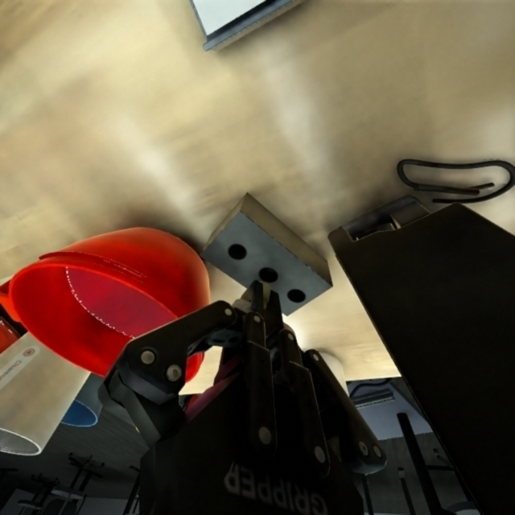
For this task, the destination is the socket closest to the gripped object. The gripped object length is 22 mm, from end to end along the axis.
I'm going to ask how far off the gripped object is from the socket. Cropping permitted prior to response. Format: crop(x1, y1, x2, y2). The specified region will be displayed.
crop(200, 240, 300, 340)
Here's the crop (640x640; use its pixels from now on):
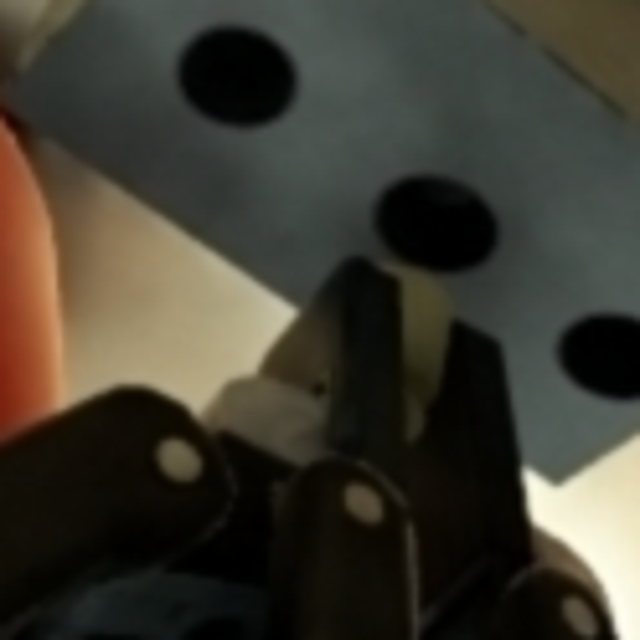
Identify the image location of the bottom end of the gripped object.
[401, 296]
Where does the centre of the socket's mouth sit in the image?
[436, 225]
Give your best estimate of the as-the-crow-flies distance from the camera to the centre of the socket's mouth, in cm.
18.1 cm
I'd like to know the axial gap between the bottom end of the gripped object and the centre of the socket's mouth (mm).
6.2
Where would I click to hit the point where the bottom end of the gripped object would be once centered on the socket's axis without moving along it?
[432, 258]
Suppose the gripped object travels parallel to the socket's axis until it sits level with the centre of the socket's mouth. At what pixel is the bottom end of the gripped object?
[406, 262]
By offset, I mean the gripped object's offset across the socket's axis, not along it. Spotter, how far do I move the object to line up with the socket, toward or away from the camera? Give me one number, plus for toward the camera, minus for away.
+6.5 mm
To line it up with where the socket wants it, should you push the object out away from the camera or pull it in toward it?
Pull in
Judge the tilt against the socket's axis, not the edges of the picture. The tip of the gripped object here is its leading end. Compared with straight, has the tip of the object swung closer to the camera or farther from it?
closer
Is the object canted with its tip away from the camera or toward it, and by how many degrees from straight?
Tip toward the camera, 8°
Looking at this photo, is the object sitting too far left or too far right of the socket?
It's sitting too far left.
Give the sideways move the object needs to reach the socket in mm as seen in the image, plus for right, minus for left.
+3.1 mm
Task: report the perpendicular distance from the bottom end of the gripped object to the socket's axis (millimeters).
7.2
